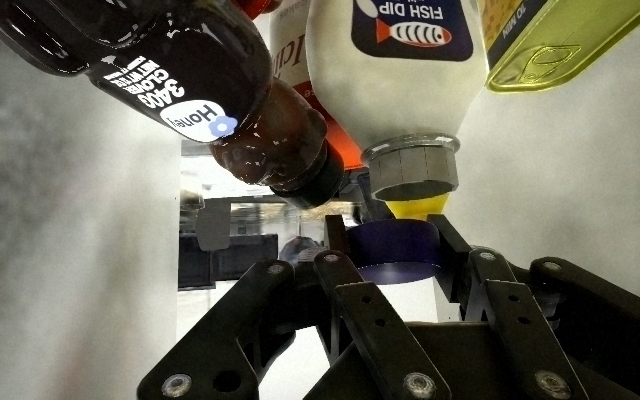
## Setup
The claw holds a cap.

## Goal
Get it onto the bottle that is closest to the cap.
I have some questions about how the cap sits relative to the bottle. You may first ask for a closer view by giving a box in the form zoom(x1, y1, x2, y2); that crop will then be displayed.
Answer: zoom(230, 110, 510, 390)
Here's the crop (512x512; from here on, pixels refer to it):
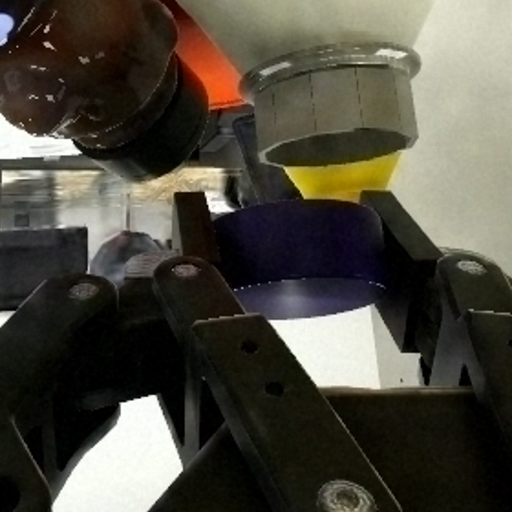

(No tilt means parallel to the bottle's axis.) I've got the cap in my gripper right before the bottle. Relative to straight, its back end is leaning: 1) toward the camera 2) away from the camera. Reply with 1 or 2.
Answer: 1

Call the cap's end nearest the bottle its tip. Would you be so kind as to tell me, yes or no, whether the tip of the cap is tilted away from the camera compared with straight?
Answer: Yes
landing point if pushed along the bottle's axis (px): [282, 161]
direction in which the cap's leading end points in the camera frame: [-0.02, -0.91, 0.42]
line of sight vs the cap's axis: 71°

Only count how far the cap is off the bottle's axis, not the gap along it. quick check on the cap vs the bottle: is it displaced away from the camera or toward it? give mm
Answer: away from the camera, 5.6 mm

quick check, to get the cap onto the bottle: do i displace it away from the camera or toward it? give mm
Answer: toward the camera, 5.6 mm
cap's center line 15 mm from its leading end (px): [295, 293]
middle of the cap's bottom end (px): [288, 229]
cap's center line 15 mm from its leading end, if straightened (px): [295, 295]
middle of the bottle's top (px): [335, 150]
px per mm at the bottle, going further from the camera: 1.0
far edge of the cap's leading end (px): [294, 254]
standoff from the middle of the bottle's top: 0.0161 m
